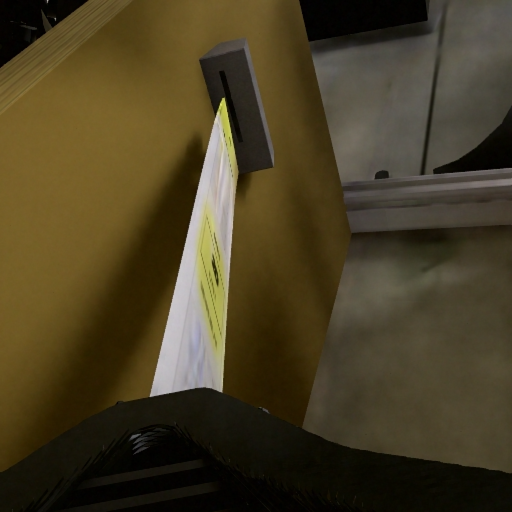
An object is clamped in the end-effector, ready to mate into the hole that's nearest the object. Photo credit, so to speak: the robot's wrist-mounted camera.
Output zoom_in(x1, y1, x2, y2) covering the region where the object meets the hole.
zoom_in(80, 40, 380, 340)
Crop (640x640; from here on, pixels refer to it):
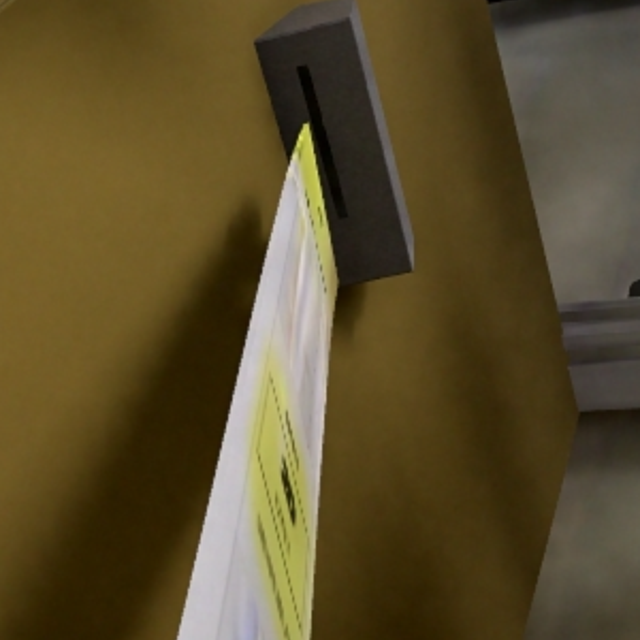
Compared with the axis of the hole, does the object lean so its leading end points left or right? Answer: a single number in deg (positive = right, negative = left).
-1
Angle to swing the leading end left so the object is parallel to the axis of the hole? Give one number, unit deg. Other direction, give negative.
-1
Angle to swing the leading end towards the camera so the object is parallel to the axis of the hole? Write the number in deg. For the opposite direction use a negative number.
7
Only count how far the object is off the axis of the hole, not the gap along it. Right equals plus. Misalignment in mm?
2.0 mm
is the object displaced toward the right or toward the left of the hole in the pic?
toward the right
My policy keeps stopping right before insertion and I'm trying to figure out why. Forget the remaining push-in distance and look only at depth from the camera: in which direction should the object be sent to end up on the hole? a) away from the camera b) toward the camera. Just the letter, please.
b
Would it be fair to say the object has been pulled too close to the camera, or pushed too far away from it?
pushed
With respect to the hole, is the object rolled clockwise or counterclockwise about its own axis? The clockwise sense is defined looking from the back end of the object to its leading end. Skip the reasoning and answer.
Clockwise
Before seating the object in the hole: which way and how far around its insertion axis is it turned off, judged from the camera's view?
clockwise 4°
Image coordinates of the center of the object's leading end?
x=321, y=205
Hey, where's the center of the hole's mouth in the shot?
x=323, y=144
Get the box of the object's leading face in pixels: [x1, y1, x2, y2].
[303, 124, 338, 282]
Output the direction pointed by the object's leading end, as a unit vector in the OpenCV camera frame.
[-0.01, -0.43, 0.90]
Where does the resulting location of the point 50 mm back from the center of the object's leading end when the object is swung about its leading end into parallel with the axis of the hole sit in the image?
x=306, y=297
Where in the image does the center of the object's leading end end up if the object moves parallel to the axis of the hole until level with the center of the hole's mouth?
x=326, y=174
